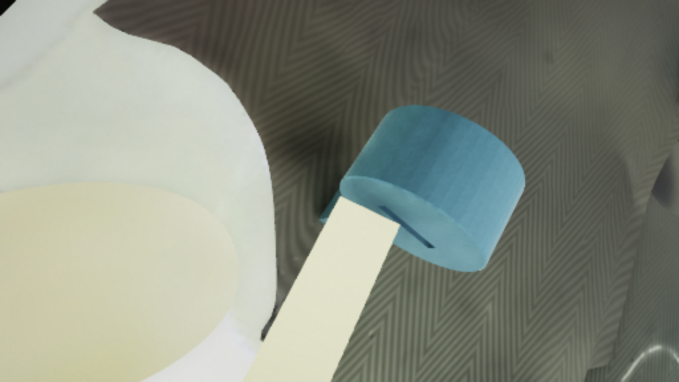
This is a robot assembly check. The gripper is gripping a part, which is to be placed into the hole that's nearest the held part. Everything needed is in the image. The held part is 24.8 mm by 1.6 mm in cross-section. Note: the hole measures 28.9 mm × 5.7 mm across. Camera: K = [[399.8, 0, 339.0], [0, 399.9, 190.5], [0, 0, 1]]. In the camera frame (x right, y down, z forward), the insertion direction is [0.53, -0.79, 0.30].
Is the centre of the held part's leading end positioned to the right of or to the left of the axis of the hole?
left
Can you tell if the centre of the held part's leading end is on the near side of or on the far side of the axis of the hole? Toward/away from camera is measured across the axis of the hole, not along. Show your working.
Leading end at [369, 210], hole at [407, 227]
Gap along the axis ≈ 5.1 mm
Pushed straight in, it lands at [376, 199]
Its miss has a component of 8.0 px to the near side
Scale that way ≈ 0.83 px/mm
Offset = 8.0 / 0.83 = 9.6 mm
So: near side
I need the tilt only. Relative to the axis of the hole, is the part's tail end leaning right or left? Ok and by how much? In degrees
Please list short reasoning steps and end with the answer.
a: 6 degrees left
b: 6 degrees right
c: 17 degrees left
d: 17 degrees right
Leading end at [369, 210]
50 mm back along its center line: [307, 337]
If it were straight, that would be at [294, 330]
The difference has a component of 15.7 px right
At about 3.02 px/mm, that's 15.7 / 3.02 = 5.2 mm
Its tail end leans asin(5.2 / 50) = 6° that way, so its leading end points left
So: b
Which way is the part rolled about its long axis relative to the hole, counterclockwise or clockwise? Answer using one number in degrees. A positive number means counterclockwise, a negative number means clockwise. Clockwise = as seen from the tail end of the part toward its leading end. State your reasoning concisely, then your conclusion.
Across its leading end, its midline runs from [340, 196] to [399, 225]
Matched to the hole, that would run from [344, 192] to [394, 227]
So it's rolled about 26° counterclockwise
So: 26
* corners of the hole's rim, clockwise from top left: [377, 206], [385, 205], [436, 248], [427, 247]
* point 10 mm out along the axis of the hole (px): [394, 248]
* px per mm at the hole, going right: 2.6
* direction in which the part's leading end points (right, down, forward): [0.44, -0.82, 0.37]
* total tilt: 7 degrees
